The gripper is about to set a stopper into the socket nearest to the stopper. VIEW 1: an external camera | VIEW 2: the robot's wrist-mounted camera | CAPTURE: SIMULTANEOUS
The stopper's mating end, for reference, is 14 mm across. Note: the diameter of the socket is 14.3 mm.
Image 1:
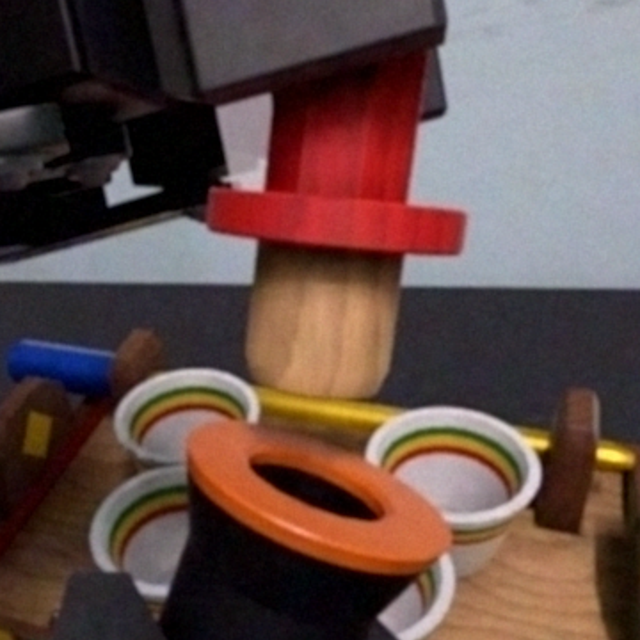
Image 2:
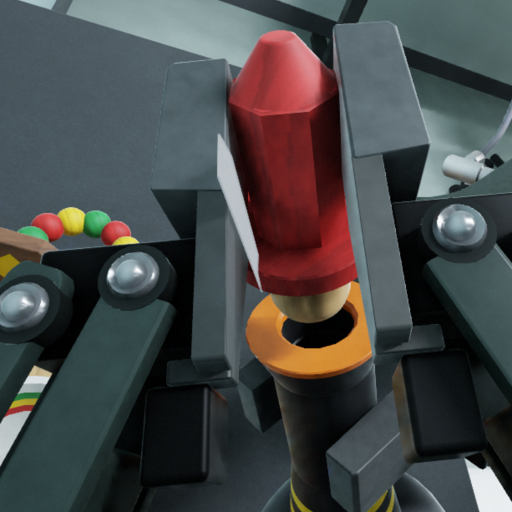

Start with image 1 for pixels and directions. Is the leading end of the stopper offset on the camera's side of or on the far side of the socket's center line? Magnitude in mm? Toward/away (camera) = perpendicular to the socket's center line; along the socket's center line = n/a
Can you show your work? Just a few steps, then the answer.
Image 1: leading end at [313, 384], socket at [318, 479]
Image 2: leading end at [311, 294], socket at [317, 319]
Let g be the gap along the axis, d the offset away from image 1's camera, and s the offset to the right in image 1
s ≈ -3.8 mm
In image 1 it looks 8.5 mm out along the axis: 0.95 g + 0.32 d + 0.01 s = 8.5
In image 2 it looks -0.4 mm across the axis (right is positive): -1.0 d + 0.03 s = -0.4
Solving: g = 8.9 mm, d = 0.3 mm
Final answer: far side, 0.3 mm

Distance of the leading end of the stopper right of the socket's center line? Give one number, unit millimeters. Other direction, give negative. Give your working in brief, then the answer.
Leading end at [313, 384], socket at [318, 479]
Gap along the axis ≈ 8.9 mm
Pushed straight in, it lands at [282, 464]
Its miss has a component of 38.6 px left
Scale that way ≈ 10.03 px/mm
Offset = 38.6 / 10.03 = 3.8 mm
Final answer: -3.8
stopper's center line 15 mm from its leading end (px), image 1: [332, 231]
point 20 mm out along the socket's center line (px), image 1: [391, 292]
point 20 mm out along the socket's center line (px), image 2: [304, 230]
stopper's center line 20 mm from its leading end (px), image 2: [300, 208]
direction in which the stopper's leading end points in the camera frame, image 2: [0.06, 0.71, 0.70]
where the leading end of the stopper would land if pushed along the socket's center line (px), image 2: [316, 332]
